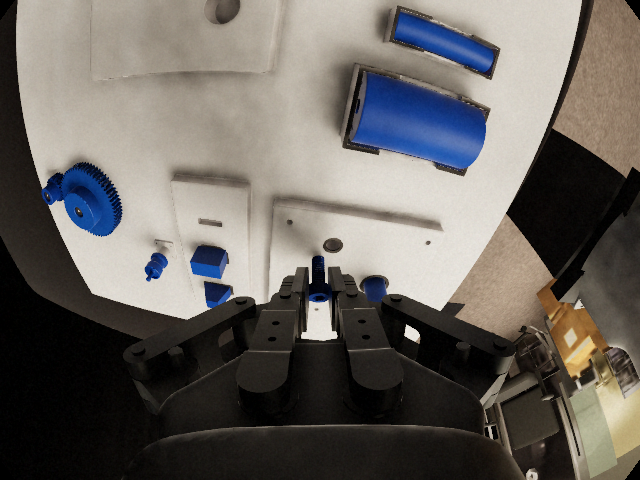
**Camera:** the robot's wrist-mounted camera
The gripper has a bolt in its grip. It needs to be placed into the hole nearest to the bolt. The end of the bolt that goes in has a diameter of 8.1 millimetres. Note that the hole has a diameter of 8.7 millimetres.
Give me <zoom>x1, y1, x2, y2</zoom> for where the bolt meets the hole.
<zoom>270, 220, 370, 320</zoom>
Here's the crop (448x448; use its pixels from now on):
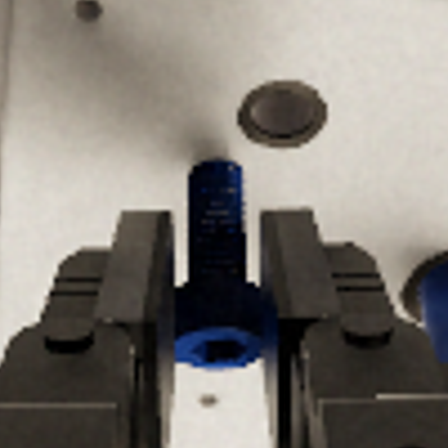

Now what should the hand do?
Tilt the bolt's tail end 12° toward the camera, pivoting on its leading end. Move the bolt 9.6 mm right and 8.0 mm toward the camera. Then guide it straight in.

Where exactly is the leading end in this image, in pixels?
[215, 172]

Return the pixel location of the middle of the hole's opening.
[283, 115]

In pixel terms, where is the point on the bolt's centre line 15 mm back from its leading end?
[217, 263]

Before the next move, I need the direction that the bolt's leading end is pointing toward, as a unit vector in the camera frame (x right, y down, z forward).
[-0.02, -0.78, 0.63]

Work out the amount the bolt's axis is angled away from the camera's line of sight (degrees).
55

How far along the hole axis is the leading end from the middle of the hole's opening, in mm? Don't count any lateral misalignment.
3.3 mm

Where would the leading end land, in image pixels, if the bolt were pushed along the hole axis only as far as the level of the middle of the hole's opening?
[216, 157]
